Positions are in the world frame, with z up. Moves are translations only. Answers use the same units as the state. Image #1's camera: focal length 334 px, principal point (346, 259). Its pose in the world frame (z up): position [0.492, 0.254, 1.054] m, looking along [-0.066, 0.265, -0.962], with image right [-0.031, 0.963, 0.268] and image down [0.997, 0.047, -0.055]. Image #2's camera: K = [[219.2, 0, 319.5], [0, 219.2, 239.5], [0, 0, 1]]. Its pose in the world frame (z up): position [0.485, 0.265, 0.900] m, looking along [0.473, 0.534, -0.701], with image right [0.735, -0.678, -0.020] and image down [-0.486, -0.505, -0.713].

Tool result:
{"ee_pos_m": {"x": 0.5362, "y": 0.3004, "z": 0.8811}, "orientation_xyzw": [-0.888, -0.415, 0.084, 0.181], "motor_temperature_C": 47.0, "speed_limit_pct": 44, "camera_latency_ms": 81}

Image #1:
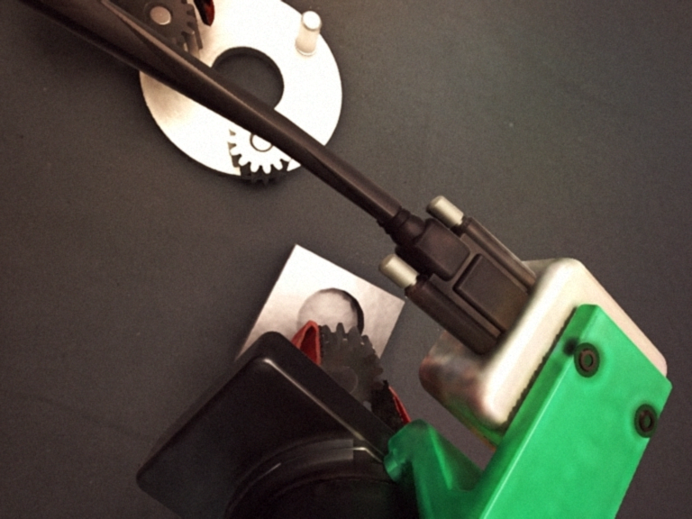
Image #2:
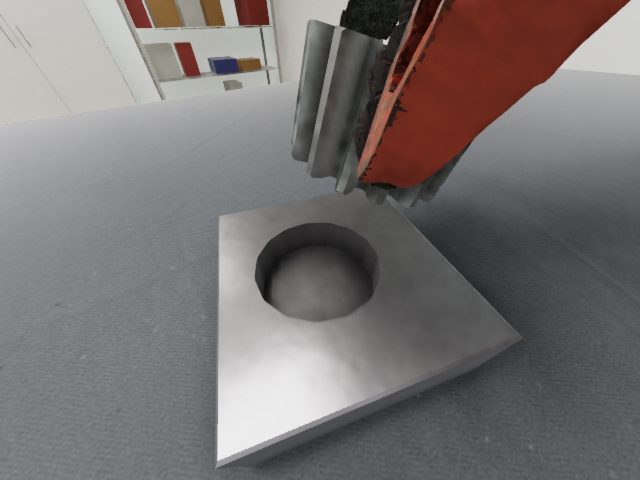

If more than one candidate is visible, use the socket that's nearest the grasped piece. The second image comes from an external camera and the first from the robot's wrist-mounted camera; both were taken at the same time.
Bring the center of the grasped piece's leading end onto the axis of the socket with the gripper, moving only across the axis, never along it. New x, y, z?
{"x": 0.5205, "y": 0.3044, "z": 0.8811}
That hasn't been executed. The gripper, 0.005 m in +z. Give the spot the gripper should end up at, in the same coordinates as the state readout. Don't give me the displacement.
{"x": 0.5362, "y": 0.3004, "z": 0.8861}
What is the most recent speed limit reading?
44%
